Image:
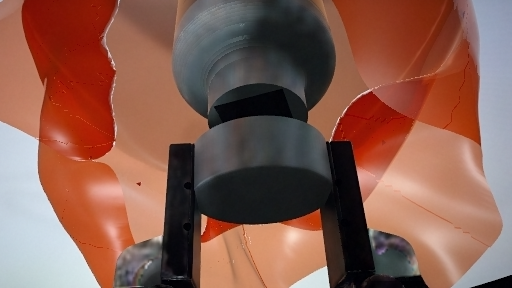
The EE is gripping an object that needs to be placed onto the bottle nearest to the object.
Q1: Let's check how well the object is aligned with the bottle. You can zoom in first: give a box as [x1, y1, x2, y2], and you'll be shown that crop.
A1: [150, 0, 390, 240]
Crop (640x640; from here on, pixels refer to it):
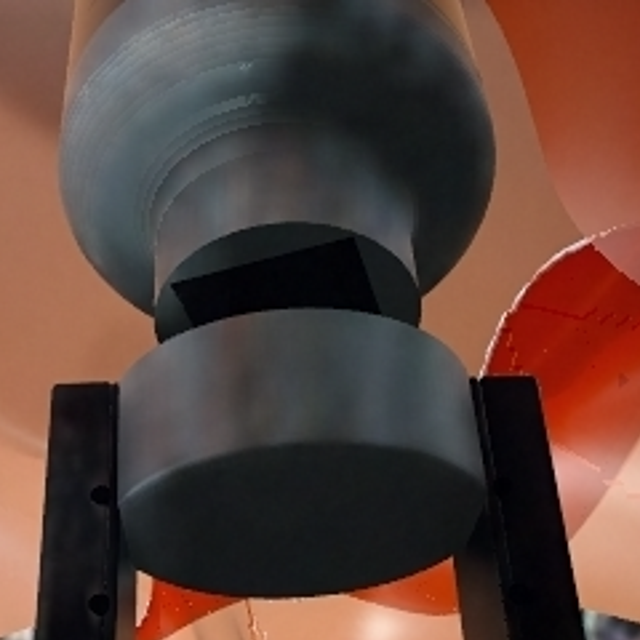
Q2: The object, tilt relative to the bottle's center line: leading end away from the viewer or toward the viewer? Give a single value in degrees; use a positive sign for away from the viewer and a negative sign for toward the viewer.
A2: -9
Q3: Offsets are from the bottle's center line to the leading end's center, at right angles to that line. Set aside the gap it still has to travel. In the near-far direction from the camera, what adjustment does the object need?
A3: Move it nearer the camera.
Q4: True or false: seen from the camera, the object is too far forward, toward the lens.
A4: False
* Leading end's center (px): (291, 410)
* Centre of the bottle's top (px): (288, 323)
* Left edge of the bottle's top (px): (153, 333)
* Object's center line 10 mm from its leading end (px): (297, 493)
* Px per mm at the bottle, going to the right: 8.7
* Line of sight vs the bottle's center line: 47 degrees
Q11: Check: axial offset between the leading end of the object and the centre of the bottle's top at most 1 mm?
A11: No
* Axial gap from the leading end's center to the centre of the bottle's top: 11.7 mm
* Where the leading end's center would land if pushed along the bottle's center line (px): (285, 332)
